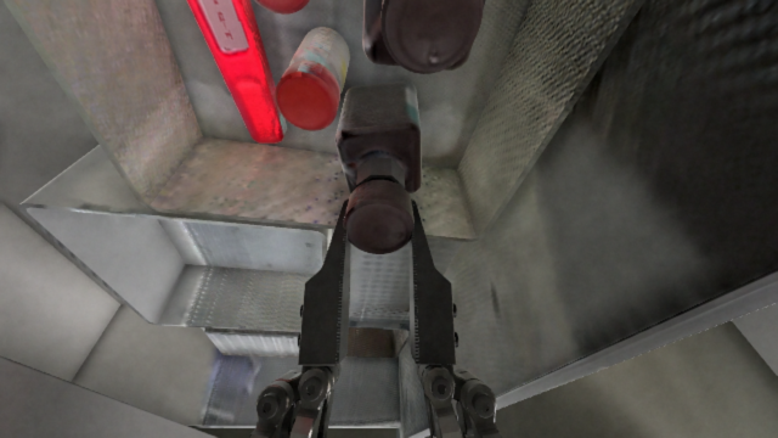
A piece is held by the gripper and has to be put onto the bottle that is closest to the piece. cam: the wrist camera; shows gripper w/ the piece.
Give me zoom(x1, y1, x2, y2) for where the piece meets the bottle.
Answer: zoom(310, 130, 440, 260)
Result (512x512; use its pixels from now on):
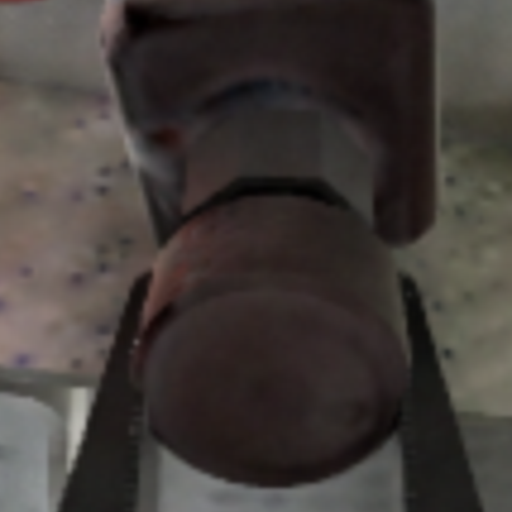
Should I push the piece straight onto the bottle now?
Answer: No. Swing the piece's rear end 10 deg further from the camera, pivoting on its leading end. Then guide it straight on.
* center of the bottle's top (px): (276,249)
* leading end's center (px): (277,303)
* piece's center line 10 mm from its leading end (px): (275,362)
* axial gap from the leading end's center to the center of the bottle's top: 8.2 mm
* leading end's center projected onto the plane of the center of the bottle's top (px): (278,250)
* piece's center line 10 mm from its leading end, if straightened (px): (277,374)
